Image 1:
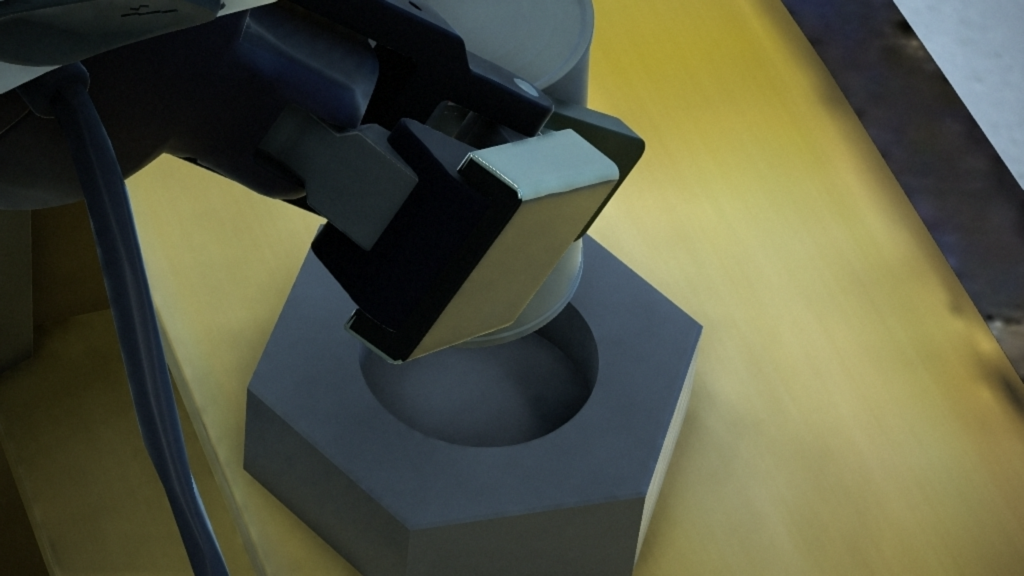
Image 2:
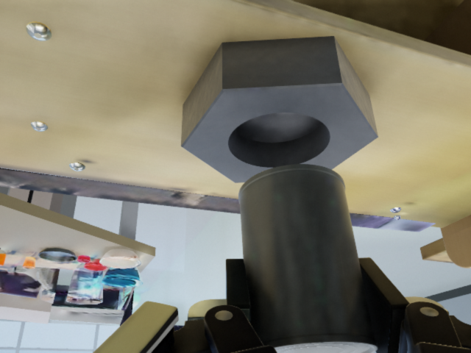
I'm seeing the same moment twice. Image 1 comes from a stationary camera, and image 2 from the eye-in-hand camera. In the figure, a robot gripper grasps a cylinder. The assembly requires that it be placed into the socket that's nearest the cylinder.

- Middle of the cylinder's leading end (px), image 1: (464, 257)
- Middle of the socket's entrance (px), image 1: (478, 354)
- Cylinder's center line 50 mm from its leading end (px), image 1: (466, 62)
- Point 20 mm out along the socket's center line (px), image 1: (487, 281)
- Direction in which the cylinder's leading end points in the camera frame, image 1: [-0.02, 0.66, 0.75]
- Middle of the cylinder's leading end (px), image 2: (291, 192)
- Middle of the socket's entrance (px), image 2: (278, 142)
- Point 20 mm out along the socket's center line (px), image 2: (281, 183)
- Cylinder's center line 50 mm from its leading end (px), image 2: (307, 318)
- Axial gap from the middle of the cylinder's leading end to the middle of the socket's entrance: 26 mm
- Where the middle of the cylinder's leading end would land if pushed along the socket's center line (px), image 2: (286, 138)
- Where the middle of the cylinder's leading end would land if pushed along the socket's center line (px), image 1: (453, 354)
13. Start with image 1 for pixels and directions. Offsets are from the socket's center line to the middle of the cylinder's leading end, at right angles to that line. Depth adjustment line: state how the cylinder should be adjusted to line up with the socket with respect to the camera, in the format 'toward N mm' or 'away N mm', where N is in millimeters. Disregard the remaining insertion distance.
away 1 mm
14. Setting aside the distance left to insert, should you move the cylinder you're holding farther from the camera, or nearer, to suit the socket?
Farther
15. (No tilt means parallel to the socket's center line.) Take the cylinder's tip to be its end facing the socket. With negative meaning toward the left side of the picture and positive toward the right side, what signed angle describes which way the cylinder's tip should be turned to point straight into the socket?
-4°
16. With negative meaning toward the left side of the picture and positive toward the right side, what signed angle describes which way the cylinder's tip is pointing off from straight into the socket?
+4°
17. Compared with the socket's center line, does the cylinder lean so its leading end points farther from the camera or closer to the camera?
Farther
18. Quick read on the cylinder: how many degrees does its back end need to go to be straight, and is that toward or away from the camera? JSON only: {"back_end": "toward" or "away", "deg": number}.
{"back_end": "away", "deg": 2}
